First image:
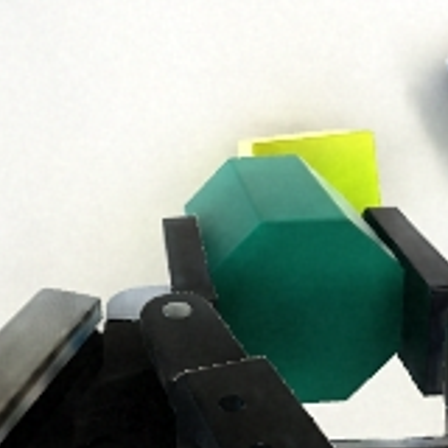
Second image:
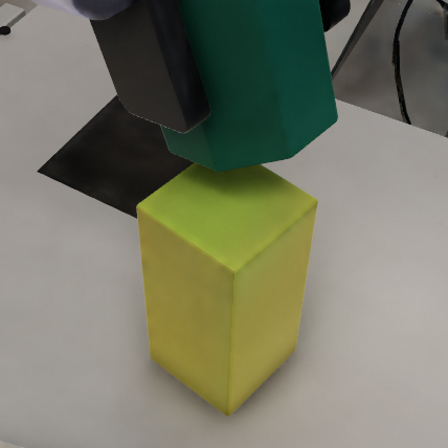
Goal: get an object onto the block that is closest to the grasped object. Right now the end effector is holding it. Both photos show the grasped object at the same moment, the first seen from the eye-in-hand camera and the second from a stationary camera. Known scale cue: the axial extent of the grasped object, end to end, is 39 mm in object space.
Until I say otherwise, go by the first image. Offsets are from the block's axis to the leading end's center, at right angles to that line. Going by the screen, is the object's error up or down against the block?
The error is down on the screen.
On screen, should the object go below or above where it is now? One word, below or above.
above
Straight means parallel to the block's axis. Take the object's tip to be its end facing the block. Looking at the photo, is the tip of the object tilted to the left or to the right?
To the left.
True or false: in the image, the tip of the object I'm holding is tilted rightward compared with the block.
False
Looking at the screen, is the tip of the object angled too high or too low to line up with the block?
Too high
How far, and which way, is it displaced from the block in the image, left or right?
14 mm left
